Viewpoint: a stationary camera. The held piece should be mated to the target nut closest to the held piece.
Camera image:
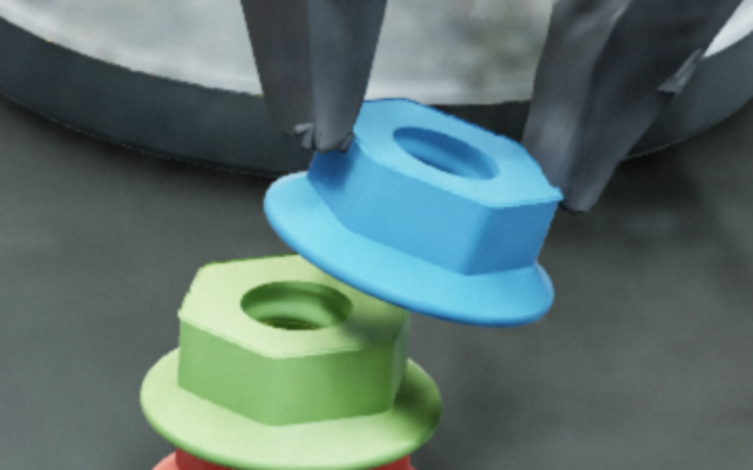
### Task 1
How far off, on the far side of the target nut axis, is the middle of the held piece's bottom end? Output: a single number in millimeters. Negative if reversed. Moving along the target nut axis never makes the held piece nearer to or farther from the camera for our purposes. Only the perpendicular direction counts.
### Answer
0
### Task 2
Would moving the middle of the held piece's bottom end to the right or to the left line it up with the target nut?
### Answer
Left
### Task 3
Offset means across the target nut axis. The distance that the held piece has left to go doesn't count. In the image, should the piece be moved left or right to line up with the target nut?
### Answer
Left
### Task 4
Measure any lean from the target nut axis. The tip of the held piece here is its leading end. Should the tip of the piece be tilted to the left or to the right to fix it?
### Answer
The tip should be tilted to the right.
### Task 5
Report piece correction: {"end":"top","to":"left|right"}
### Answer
{"end":"top","to":"left"}
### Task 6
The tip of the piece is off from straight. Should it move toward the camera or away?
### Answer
away
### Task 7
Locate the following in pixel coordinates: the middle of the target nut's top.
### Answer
[296, 302]
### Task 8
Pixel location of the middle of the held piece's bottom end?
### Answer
[406, 255]
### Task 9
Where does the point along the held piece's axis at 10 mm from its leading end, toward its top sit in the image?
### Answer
[437, 177]
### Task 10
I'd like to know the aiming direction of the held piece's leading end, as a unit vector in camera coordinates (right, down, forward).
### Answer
[-0.35, 0.89, 0.31]
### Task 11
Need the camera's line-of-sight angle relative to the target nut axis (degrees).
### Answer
64
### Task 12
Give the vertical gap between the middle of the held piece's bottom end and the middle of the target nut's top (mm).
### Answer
7
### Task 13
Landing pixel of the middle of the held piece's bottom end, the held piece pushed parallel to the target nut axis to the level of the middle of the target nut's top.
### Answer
[402, 309]
